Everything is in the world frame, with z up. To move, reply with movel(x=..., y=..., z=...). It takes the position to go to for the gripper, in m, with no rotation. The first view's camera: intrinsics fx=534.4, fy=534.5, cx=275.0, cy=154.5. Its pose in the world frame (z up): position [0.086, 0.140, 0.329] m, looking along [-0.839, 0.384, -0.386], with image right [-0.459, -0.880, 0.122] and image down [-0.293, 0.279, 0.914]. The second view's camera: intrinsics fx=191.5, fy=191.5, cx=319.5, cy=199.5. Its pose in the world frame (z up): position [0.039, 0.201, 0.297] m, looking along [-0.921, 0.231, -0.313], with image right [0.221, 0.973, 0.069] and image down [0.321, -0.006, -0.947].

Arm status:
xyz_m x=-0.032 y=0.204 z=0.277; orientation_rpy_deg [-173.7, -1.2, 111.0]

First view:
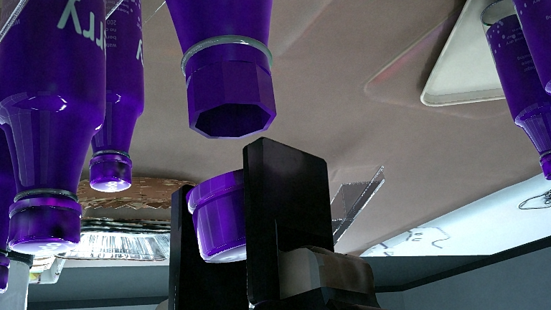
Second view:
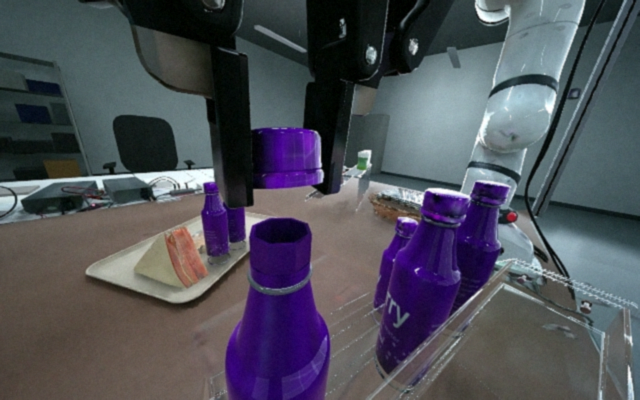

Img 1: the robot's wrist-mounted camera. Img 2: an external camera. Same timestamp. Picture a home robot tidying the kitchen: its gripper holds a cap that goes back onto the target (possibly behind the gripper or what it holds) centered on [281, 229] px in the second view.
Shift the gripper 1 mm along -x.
movel(x=-0.033, y=0.204, z=0.277)
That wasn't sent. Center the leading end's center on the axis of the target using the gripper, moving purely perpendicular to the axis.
movel(x=-0.030, y=0.203, z=0.277)
